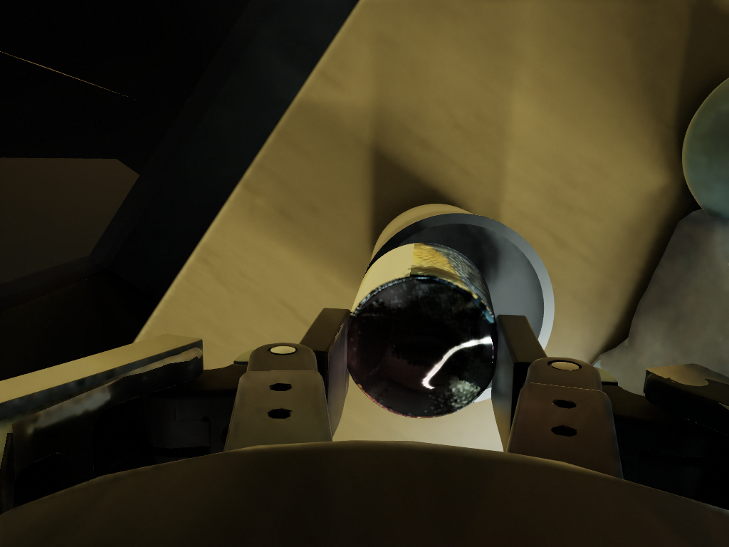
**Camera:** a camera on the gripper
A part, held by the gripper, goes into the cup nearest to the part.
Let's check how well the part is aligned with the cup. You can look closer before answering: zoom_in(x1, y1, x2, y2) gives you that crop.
zoom_in(250, 100, 630, 480)
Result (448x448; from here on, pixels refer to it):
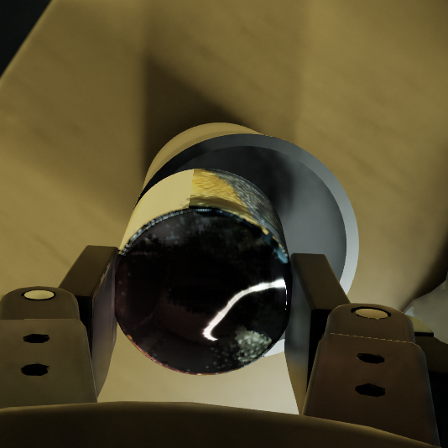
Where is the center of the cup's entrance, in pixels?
[241, 248]
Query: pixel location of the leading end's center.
[204, 243]
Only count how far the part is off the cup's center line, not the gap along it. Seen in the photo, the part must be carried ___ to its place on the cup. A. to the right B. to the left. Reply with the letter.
A
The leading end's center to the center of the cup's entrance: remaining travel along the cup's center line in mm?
Can't tell exactly when looking along the axis: roughly 0 to 13 mm. A side view would settle it.
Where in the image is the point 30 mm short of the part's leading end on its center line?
[201, 297]
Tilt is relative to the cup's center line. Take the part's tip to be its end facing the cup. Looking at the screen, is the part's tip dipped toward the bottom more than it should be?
No
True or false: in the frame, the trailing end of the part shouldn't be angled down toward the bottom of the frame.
True
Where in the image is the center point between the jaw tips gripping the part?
[201, 295]
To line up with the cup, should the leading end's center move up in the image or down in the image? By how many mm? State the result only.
down, 3 mm
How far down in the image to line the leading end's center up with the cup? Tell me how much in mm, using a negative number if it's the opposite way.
3
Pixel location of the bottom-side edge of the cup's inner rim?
[239, 347]
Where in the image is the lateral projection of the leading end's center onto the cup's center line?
[245, 257]
